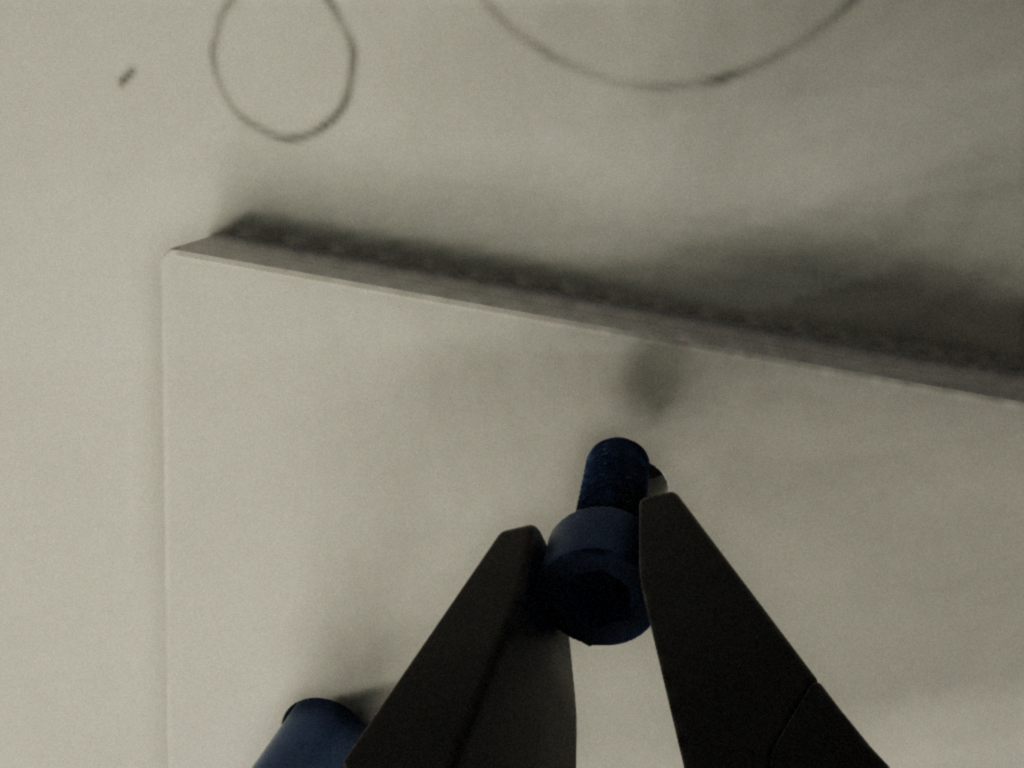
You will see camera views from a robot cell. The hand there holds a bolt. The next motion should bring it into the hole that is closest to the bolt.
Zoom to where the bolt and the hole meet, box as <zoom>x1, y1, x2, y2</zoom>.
<zoom>460, 220, 830, 590</zoom>
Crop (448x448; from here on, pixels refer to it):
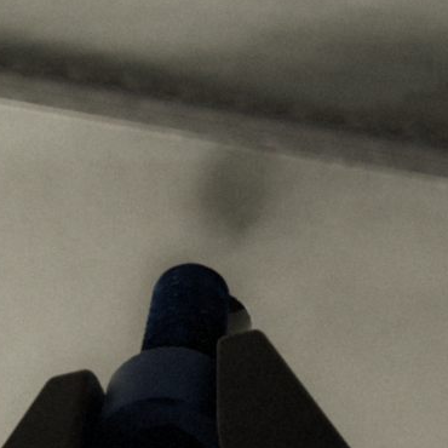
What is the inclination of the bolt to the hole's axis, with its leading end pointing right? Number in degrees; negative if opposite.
-4
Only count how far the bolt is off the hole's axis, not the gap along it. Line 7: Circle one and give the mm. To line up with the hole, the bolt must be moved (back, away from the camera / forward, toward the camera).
Back, away from the camera, 7 mm
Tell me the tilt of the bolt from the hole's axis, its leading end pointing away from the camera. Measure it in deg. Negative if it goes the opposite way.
-6
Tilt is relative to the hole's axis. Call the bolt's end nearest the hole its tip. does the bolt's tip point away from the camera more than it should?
no
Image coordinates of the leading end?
(191, 293)
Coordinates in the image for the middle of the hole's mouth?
(212, 326)
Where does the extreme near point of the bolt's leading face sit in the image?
(200, 261)
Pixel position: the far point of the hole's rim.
(203, 360)
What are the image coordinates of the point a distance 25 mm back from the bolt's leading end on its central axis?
(170, 435)
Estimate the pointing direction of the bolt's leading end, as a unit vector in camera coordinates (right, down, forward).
[0.18, -0.42, 0.89]
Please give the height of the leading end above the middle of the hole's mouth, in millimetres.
8 mm
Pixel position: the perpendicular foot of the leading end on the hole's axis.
(205, 356)
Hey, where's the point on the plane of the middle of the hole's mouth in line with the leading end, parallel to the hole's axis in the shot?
(199, 267)
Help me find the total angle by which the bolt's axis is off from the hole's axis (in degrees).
7 degrees
